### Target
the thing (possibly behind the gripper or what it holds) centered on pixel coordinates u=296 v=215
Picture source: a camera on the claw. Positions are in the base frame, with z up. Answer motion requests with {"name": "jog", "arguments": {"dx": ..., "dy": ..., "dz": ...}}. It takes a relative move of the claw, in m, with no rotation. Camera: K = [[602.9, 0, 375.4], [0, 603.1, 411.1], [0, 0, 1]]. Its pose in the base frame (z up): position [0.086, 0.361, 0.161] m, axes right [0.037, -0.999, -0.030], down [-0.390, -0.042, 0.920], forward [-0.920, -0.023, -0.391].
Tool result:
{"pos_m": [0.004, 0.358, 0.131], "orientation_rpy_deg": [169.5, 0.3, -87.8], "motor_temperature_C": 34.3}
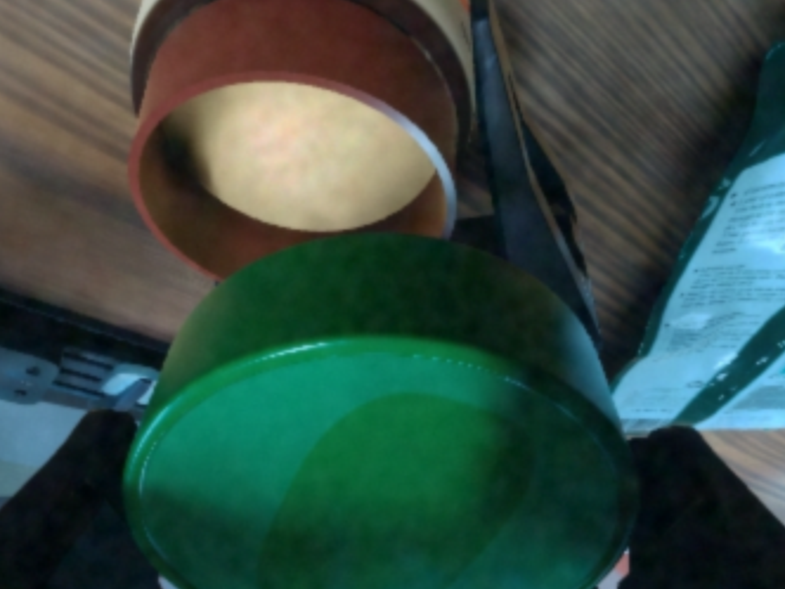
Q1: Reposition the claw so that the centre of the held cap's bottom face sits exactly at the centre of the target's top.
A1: {"name": "jog", "arguments": {"dx": -0.001, "dy": 0.017, "dz": -0.043}}
